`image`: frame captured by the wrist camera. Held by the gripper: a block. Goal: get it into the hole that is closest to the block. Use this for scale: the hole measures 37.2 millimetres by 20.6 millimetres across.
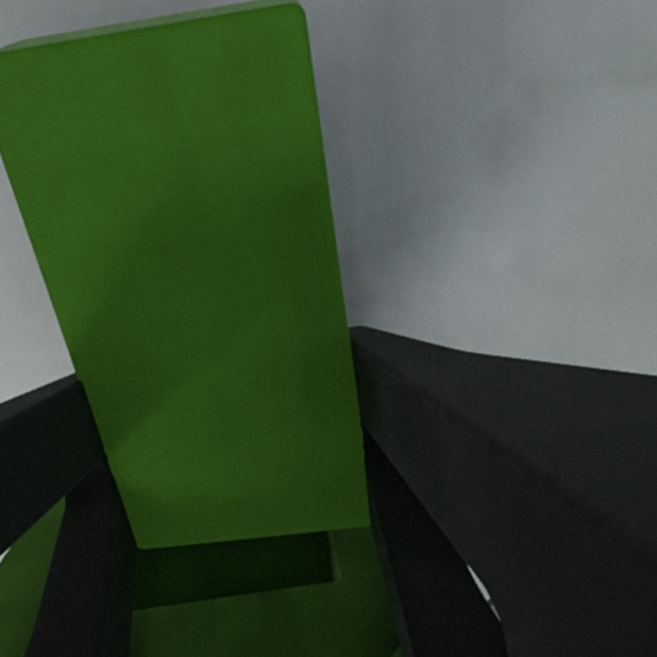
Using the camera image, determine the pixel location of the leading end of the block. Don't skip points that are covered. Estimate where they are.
(254, 503)
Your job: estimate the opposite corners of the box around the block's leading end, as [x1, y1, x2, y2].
[135, 459, 375, 552]
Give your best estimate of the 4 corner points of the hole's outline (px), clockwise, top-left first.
(90, 526), (323, 491), (342, 580), (66, 620)
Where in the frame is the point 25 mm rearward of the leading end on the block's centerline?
(225, 339)
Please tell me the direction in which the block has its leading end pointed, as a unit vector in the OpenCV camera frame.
[0.13, 0.83, 0.55]
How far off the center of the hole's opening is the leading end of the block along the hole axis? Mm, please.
8.8 mm
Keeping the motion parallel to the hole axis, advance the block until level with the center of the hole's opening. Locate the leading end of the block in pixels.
(263, 553)
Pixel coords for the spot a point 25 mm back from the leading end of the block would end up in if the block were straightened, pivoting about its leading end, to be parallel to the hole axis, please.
(223, 334)
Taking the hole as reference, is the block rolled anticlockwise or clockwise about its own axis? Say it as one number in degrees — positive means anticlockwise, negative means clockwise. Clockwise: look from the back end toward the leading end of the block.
-3
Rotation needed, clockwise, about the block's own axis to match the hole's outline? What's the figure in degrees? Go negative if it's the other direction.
-3
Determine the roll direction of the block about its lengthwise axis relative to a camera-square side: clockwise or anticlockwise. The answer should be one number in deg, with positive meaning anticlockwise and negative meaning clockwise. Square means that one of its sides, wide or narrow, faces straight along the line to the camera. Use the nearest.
-7
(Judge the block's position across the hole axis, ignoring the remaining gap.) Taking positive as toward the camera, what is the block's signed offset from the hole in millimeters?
+3.4 mm
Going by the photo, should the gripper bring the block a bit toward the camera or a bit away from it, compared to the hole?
A bit away from the camera, 3.4 mm.
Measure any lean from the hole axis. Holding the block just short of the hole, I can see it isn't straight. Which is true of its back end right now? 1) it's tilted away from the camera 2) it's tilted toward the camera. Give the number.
2
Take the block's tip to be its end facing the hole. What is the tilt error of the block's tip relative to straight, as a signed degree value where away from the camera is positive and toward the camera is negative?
+3°
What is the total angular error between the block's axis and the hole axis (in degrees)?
3
